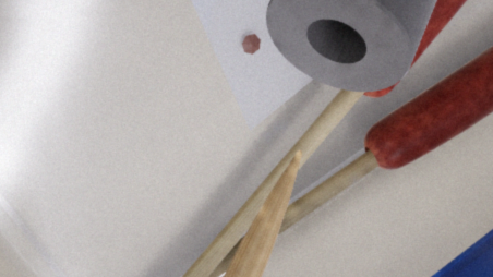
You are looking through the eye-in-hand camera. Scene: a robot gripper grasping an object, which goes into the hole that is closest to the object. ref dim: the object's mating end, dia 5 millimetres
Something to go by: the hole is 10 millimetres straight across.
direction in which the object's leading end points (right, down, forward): [0.38, -0.80, 0.46]
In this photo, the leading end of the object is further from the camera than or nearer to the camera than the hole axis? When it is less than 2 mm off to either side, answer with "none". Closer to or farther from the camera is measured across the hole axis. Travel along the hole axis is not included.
further
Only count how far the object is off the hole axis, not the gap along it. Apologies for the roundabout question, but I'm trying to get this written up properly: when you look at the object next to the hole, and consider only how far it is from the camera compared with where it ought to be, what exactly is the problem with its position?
It's too far from the camera
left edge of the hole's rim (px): [307, 28]
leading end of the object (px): [301, 148]
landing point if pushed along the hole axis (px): [340, 63]
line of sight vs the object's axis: 60.8 degrees
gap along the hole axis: 18 mm
